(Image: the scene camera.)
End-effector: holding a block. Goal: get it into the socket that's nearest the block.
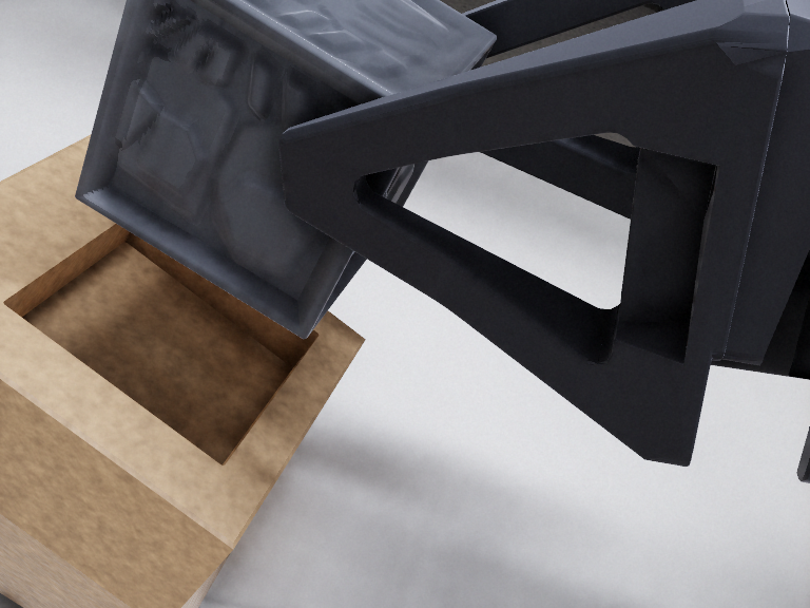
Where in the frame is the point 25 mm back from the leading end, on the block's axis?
(289, 121)

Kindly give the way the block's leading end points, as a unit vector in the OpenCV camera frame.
[-0.42, 0.69, 0.59]

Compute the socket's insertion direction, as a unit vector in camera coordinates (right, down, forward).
[-0.55, 0.64, 0.53]

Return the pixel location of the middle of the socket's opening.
(180, 320)

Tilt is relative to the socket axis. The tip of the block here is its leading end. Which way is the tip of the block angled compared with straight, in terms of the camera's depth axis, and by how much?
Away from the camera, 2°

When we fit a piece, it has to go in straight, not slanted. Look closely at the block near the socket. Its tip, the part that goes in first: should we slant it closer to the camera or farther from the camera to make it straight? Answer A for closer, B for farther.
A

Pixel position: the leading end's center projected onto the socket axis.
(246, 219)

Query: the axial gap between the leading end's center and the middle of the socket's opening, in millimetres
34.9

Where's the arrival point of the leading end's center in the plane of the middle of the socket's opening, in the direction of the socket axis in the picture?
(185, 314)

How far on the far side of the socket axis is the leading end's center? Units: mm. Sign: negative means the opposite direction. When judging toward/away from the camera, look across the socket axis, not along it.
2.7

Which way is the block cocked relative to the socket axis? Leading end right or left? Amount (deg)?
8° right

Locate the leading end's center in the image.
(250, 213)

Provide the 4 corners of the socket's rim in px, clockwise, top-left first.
(1, 302), (146, 202), (319, 334), (223, 466)

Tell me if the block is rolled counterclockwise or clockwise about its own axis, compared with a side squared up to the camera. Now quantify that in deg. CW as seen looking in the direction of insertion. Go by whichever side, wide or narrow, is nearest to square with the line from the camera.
15° clockwise

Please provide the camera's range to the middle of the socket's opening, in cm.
21.7 cm
